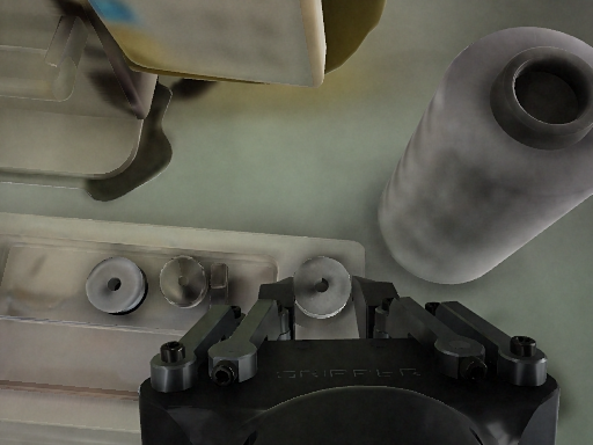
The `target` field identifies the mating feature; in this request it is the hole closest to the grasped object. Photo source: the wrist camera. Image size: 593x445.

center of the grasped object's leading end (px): [320, 289]
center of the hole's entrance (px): [313, 297]
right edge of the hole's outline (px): [343, 297]
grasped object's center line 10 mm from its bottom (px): [321, 285]
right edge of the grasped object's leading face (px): [348, 289]
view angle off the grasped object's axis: 10 deg
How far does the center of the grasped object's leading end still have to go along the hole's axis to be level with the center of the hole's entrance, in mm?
Hard to tell when looking along the axis: about 0 to 12 mm. A look from the side would help.
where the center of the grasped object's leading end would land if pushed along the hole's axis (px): [320, 290]
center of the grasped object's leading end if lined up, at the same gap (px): [313, 297]
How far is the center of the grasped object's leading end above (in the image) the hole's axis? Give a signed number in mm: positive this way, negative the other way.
+3.4
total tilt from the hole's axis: 1 deg
